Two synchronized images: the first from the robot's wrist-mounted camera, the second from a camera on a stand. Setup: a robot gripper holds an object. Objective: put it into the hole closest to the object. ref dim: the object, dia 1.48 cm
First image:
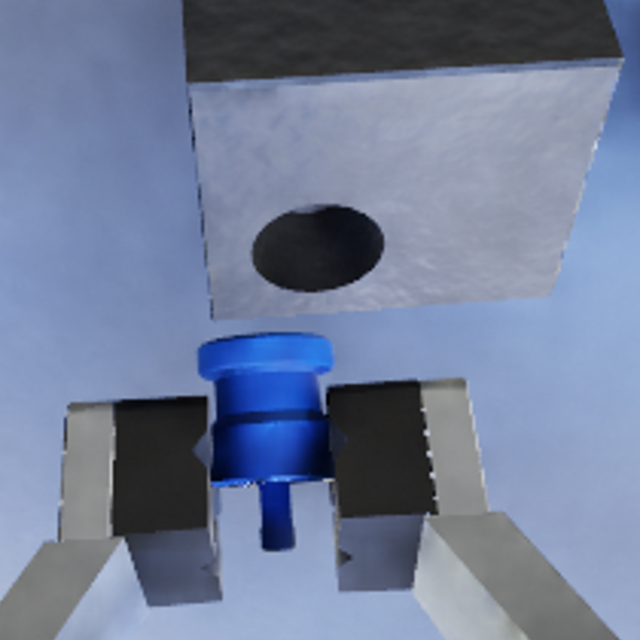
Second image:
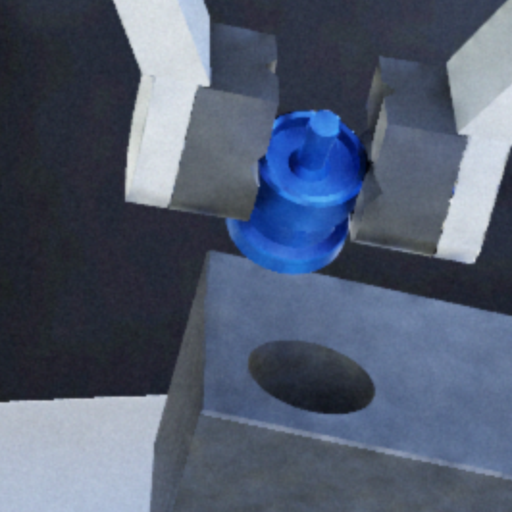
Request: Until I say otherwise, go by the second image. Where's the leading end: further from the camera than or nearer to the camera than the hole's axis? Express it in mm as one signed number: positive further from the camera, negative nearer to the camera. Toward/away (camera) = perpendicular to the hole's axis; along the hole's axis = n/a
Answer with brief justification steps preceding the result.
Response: The second image: leading end at (285,225), hole at (311,376)
The first image: leading end at (264,343), hole at (318,250)
Let g be the gap along the axis, d the offset away from the second image's camera, and s the offset to the right in the second image
s ≈ -8.3 mm
In the second image it looks 16.5 mm out along the axis: 0.86 g + 0.51 d + 0.01 s = 16.5
In the first image it looks 9.0 mm out along the axis: 0.76 g - 0.63 d + 0.16 s = 9.0
Solving: g = 16.9 mm, d = 4.0 mm
Answer: 4.0
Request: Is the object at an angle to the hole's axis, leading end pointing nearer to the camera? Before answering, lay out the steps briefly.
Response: If it were straight, the object would be seen about 62° from end-on
It's seen about 35° from end-on
Its back end leans 62 - 35 = 27° nearer to the camera, so its leading end points further from the camera
Answer: No
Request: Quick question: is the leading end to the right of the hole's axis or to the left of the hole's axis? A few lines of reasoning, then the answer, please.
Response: Leading end at (285,225), hole at (311,376)
Gap along the axis ≈ 16.9 mm
Pushed straight in, it lands at (251,341)
Its miss has a component of 67.5 px to the left
Scale that way ≈ 8.11 px/mm
Offset = 67.5 / 8.11 = 8.3 mm
Answer: Left
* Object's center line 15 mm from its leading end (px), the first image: (273,481)
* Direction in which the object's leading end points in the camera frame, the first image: [-0.07, -0.99, 0.08]
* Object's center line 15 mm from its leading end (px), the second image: (311,156)
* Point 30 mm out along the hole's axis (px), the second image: (375,166)
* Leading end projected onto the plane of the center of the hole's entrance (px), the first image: (253,225)
